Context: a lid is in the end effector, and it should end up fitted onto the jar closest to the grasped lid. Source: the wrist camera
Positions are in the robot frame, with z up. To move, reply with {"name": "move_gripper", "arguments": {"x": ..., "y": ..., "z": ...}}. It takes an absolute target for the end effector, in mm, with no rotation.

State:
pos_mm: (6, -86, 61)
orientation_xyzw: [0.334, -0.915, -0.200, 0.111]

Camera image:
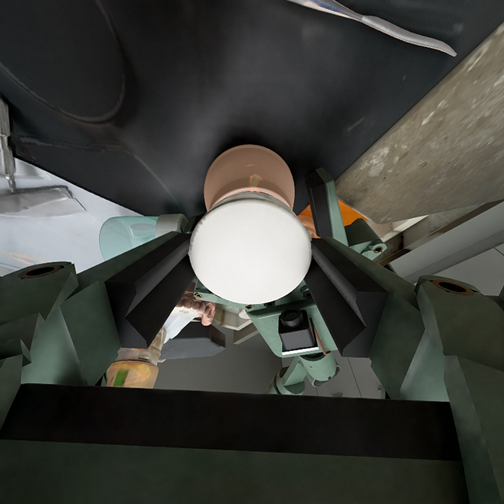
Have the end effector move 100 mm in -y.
{"name": "move_gripper", "arguments": {"x": 6, "y": -186, "z": 61}}
